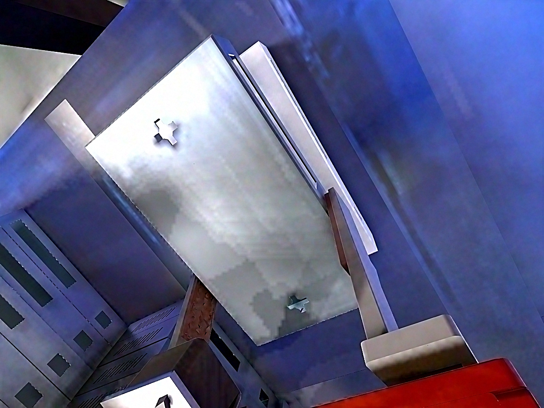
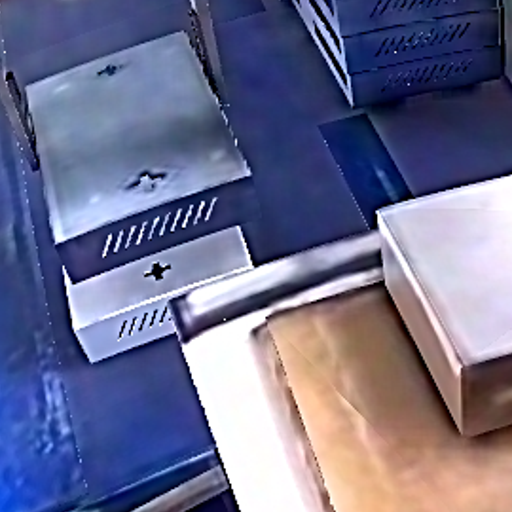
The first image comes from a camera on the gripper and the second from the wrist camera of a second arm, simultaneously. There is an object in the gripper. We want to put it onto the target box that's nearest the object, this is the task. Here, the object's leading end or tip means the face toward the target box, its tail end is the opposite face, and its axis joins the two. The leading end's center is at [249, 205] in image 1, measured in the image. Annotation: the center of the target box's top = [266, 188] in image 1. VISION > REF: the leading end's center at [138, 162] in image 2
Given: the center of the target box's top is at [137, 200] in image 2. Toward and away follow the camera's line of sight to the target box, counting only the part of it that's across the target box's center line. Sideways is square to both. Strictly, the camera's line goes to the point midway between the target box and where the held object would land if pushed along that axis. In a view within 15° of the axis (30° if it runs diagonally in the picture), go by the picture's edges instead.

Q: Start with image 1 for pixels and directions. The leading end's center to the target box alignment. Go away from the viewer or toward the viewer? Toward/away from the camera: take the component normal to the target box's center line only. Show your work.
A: Image 1: leading end at [249, 205], target box at [266, 188]
Image 2: leading end at [138, 162], target box at [137, 200]
Let g be the gap along the axis, d the offset away from image 1's camera, and s the offset to the right in image 1
s ≈ -4.4 mm
In image 1 it looks 14.8 mm out along the axis: 0.36 g + 0.93 d + 0.03 s = 14.8
In image 2 it looks 19.9 mm out along the axis: 0.79 g + 0.26 d + 0.55 s = 19.9
Solving: g = 26.3 mm, d = 5.9 mm
Final answer: Toward
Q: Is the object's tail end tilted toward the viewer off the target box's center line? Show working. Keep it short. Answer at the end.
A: Leading end at [249, 205]
20 mm back along its center line: [242, 219]
If it were straight, that would be at [242, 218]
The difference has a component of 1.0 px away from the viewer
At about 1.52 px/mm, that's 1.0 / 1.52 = 0.7 mm
Its tail end leans asin(0.7 / 20) = 2° that way, so its leading end points toward the viewer
Final answer: No
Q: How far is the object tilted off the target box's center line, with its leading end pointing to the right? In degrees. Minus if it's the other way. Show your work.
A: Leading end at [249, 205]
20 mm back along its center line: [242, 219]
If it were straight, that would be at [242, 218]
The difference has a component of 1.1 px to the right
At about 1.72 px/mm, that's 1.1 / 1.72 = 0.6 mm
Its tail end leans asin(0.6 / 20) = 2° that way, so its leading end points to the left
Final answer: -2
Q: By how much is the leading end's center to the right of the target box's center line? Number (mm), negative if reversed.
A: -4.4
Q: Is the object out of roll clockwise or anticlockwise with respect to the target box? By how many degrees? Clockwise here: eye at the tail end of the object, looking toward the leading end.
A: Anticlockwise, 2°
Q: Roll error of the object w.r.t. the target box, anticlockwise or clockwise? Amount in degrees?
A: Anticlockwise, 2°
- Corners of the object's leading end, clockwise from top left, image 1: [115, 136], [228, 39], [376, 269], [264, 316]
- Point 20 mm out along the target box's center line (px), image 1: [261, 198]
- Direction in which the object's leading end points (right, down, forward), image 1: [0.14, -0.40, 0.90]
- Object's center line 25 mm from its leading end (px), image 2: [126, 125]
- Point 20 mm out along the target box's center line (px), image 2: [127, 174]
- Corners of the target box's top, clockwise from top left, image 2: [43, 151], [195, 98], [254, 266], [72, 330]
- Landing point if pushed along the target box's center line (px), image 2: [151, 197]
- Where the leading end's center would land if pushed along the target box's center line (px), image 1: [257, 192]
